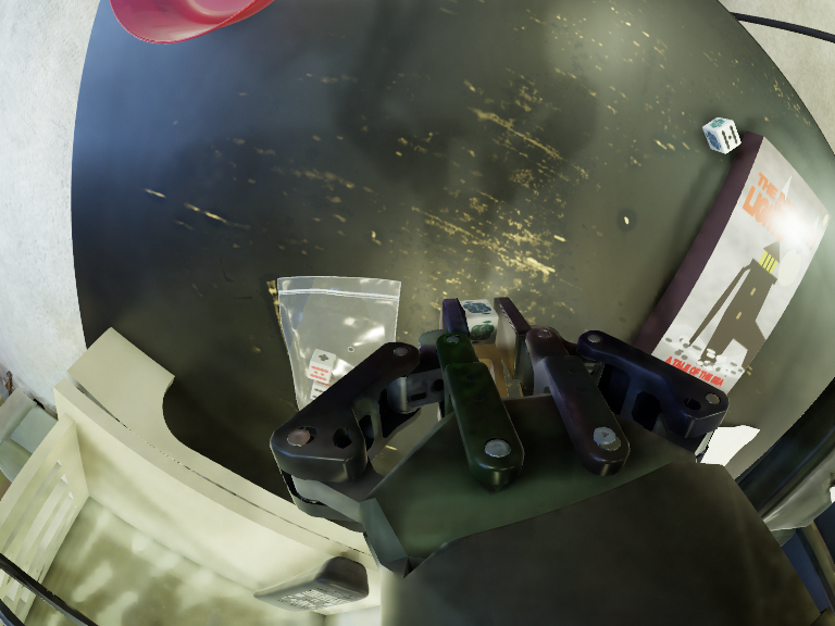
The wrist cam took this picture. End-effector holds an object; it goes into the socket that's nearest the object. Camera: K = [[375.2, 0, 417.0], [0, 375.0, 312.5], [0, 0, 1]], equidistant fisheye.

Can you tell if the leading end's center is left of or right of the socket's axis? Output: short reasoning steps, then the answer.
Leading end at (473, 336), socket at (473, 371)
Gap along the axis ≈ 17.2 mm
Pushed straight in, it lands at (470, 365)
Its miss has a component of 4.1 px left
Scale that way ≈ 2.04 px/mm
Offset = 4.1 / 2.04 = 2.0 mm
=> Left

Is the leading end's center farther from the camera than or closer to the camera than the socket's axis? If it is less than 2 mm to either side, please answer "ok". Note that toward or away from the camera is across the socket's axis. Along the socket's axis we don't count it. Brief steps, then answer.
Leading end at (473, 336), socket at (473, 371)
Gap along the axis ≈ 17.2 mm
Pushed straight in, it lands at (470, 365)
Its miss has a component of 5.6 px farther from the camera
Scale that way ≈ 1.3 px/mm
Offset = 5.6 / 1.3 = 4.3 mm
=> Farther

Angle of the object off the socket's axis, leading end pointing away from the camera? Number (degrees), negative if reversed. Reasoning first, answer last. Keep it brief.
Leading end at (473, 336)
10 mm back along its center line: (476, 318)
If it were straight, that would be at (476, 318)
The difference has a component of 0.0 px farther from the camera
At about 1.17 px/mm, that's 0.0 / 1.17 = 0.0 mm
Its back end leans asin(0.0 / 10) = 0° that way
=> 0

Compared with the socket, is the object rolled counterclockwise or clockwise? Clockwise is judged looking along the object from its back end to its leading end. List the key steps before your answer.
Across its leading end, its midline runs from (457, 338) to (490, 335)
Matched to the socket, that would run from (456, 336) to (490, 337)
So it's rolled about 13° counterclockwise
=> Counterclockwise

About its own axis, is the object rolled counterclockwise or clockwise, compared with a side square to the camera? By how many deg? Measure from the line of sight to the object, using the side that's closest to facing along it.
Counterclockwise, 22°

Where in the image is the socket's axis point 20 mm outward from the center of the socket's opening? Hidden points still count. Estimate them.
(478, 337)

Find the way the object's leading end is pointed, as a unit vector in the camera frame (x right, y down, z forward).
[-0.03, 0.85, 0.52]

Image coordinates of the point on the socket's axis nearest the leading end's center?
(477, 342)

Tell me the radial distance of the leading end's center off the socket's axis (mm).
4.8 mm
